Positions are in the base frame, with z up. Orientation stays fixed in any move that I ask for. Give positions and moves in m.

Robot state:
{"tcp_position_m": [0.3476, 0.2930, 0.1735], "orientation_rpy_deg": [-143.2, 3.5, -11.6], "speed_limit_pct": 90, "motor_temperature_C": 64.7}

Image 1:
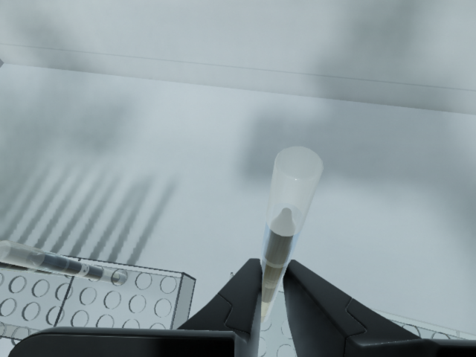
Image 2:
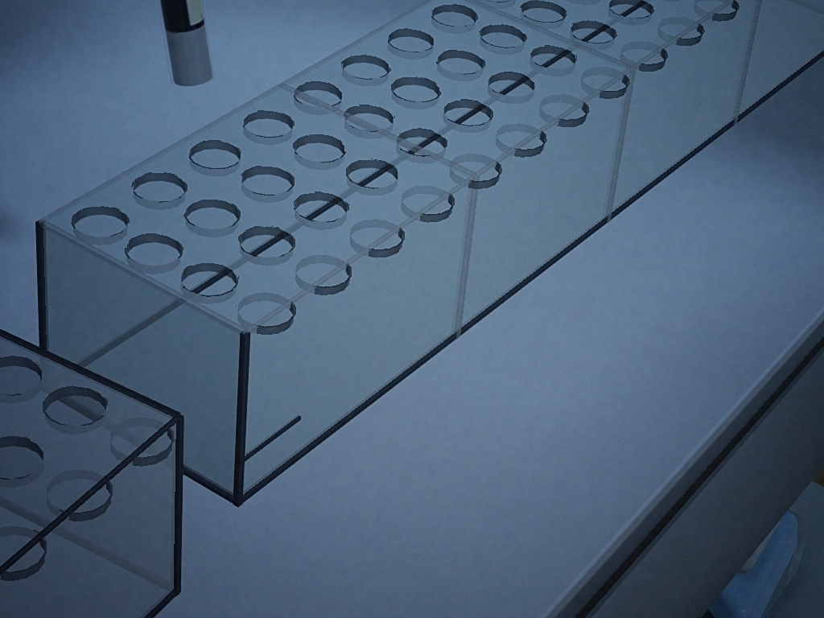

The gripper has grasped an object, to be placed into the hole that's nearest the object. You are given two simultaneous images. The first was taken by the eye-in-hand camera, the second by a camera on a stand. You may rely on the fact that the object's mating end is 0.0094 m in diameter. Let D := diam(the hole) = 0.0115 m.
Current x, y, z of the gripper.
[0.3476, 0.2930, 0.1735]
